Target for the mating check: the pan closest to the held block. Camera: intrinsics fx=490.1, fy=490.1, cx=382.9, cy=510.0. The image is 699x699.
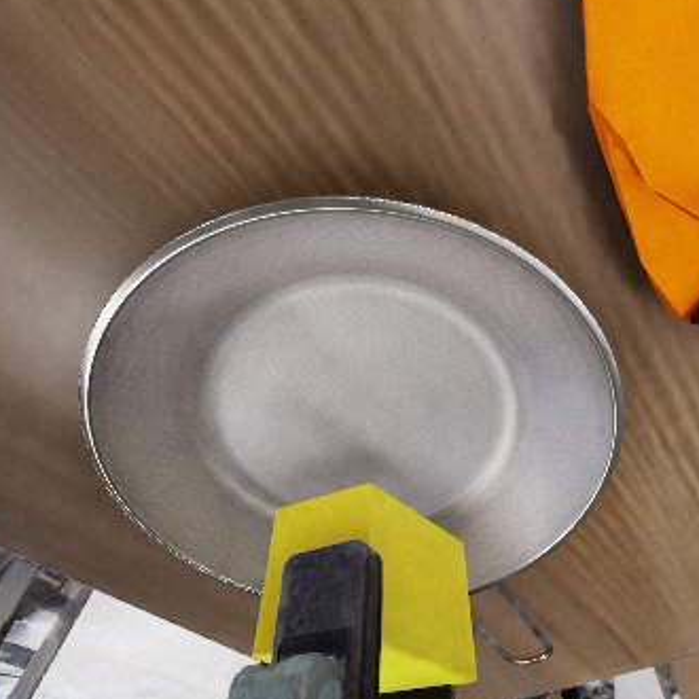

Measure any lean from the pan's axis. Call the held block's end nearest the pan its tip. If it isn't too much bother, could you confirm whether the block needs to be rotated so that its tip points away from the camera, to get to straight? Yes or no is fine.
Yes
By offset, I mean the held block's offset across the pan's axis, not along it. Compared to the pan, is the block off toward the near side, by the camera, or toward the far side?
Toward the far side, 10.9 mm.
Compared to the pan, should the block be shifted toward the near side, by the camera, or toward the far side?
Toward the near side, 10.9 mm.
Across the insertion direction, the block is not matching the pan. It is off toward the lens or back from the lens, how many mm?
Back from the lens, 10.9 mm.
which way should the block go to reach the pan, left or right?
left
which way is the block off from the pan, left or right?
right
